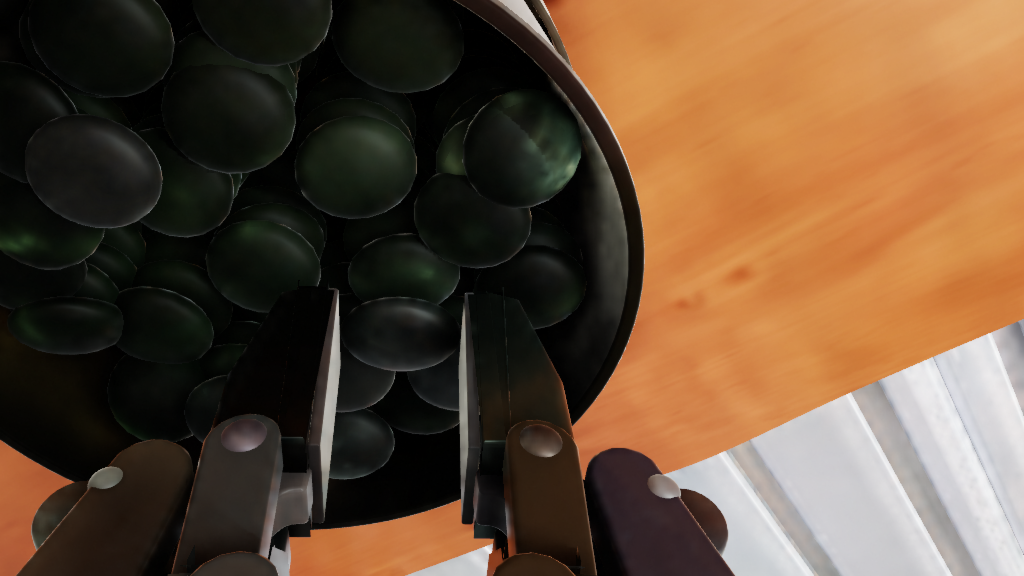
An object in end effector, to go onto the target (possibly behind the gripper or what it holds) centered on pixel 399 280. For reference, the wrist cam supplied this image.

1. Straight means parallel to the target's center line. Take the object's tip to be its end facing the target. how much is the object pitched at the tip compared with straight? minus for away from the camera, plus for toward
+17°
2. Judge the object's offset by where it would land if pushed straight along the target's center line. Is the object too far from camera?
Yes
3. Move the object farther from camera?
No
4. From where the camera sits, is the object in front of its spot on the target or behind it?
behind
